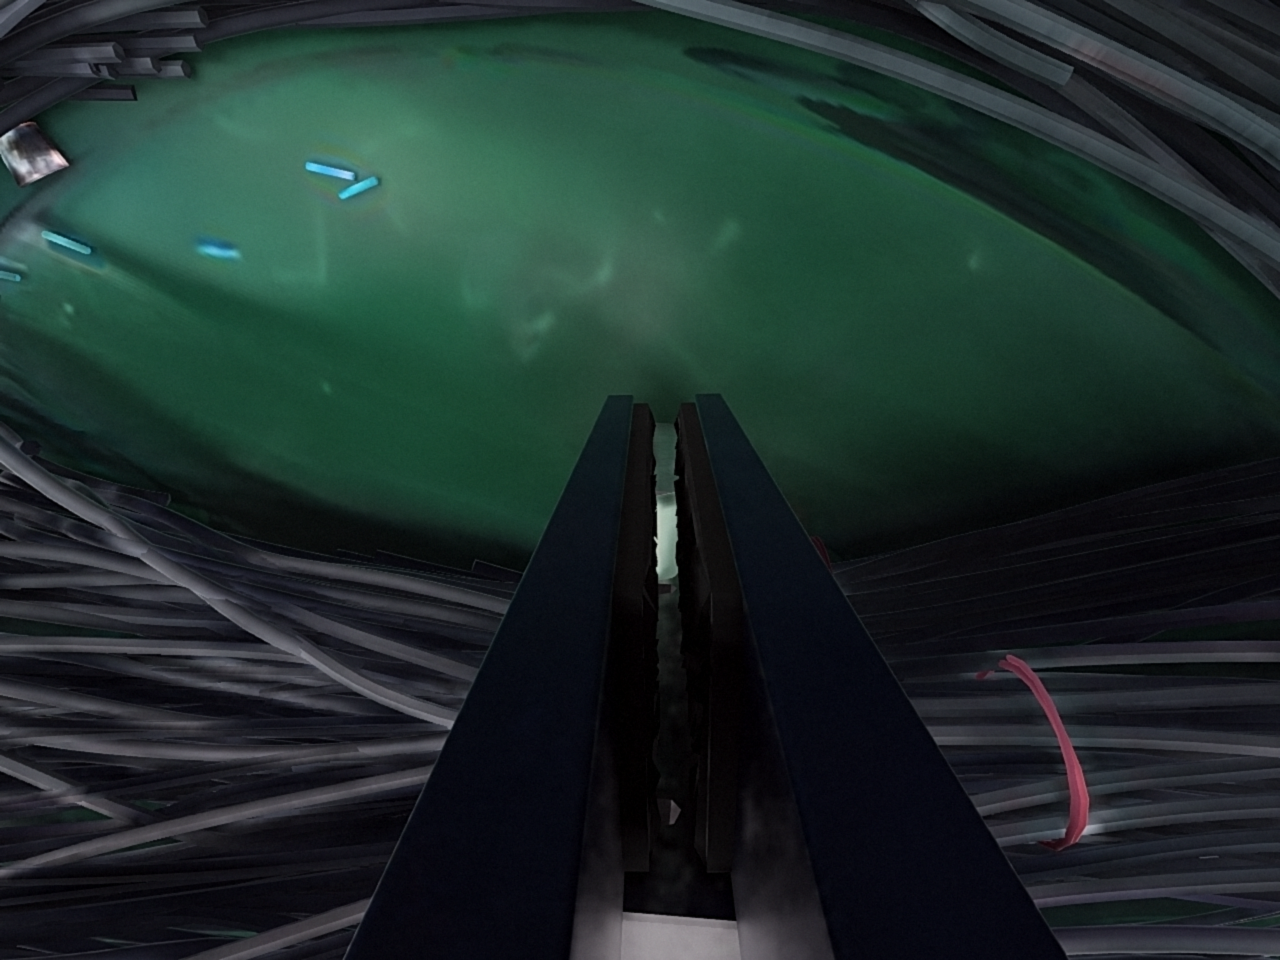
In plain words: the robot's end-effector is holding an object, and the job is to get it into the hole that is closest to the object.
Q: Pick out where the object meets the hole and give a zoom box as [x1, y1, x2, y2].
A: [600, 470, 750, 620]
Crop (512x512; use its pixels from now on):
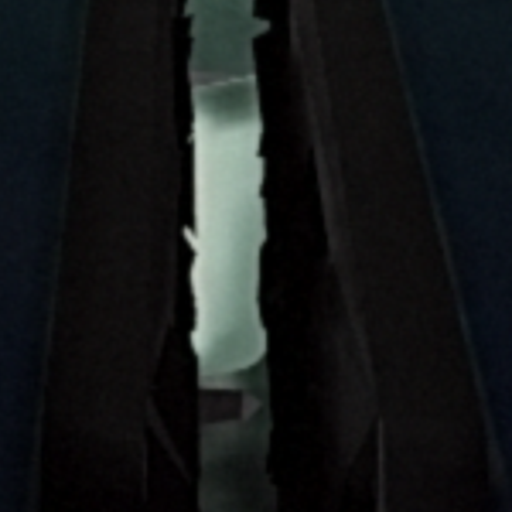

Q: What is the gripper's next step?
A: Tilt the object's rear end 3° right, pivoting on its leading end. Move the object 1 mm left and 2 mm to the near side. Then push it straight in.

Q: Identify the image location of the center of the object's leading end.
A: (220, 382)

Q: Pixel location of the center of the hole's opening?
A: (204, 405)

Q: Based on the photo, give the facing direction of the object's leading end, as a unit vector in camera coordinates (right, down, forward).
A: [0.00, 0.95, 0.32]

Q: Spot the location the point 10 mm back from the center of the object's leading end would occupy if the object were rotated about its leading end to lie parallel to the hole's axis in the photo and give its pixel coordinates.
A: (235, 172)

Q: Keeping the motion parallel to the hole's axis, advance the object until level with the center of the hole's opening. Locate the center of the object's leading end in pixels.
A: (220, 383)
